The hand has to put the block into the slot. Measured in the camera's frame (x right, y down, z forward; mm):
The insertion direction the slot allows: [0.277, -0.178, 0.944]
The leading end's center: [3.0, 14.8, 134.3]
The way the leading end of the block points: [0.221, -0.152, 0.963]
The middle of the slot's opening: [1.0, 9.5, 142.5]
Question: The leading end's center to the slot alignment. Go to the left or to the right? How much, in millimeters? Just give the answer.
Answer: Left, 4 mm
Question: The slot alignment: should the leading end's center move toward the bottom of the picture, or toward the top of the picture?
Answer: Up
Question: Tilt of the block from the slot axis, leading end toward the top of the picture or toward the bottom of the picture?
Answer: Down
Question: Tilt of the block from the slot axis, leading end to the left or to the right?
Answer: Left
